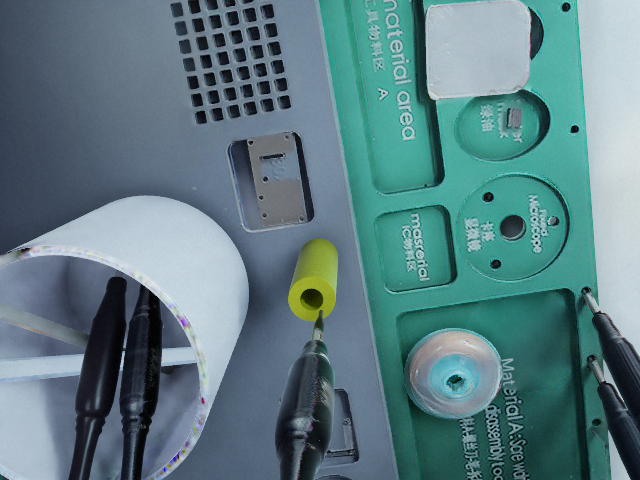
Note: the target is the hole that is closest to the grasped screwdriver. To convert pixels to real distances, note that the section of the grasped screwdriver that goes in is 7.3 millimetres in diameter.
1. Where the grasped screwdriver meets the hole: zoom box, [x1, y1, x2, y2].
[270, 290, 370, 390]
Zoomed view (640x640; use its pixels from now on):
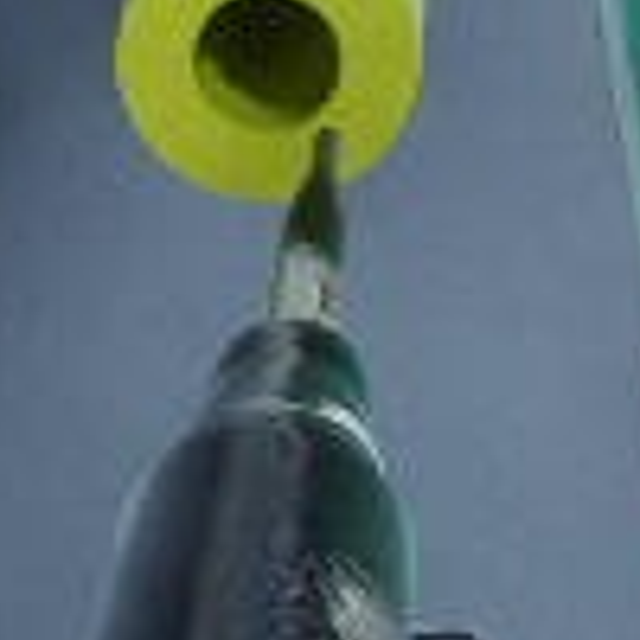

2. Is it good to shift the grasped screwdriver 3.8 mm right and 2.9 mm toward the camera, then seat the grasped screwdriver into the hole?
No. That move goes the wrong way. Swing the grasped screwdriver's back end 2° away from the camera, pivoting on its leading end. Move the grasped screwdriver 3.8 mm left and 2.9 mm toward the camera. Then slide it straight in.
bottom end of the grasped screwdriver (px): (329, 131)
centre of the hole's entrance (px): (266, 61)
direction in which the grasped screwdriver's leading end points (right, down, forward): [0.05, -0.22, 0.97]
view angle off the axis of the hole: 20°
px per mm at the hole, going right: 18.7
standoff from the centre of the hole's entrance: 1.5 mm
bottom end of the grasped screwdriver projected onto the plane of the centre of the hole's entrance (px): (330, 121)
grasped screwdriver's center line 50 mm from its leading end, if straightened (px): (277, 571)
